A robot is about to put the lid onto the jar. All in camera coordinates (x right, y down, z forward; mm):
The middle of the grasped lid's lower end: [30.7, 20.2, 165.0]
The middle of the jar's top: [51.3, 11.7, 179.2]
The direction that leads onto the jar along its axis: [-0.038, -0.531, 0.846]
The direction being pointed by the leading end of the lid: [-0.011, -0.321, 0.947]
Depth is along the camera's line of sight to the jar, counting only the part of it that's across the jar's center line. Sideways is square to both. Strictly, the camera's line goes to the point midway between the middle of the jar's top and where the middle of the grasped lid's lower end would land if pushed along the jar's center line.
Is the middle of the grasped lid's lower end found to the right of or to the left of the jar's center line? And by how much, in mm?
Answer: 19 mm left

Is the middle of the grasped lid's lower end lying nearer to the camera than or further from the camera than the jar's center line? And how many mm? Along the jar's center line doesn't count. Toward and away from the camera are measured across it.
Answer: 9 mm nearer

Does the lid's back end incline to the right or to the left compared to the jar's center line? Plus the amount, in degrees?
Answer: 4° right

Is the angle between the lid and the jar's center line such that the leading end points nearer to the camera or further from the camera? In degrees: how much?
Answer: 13° further
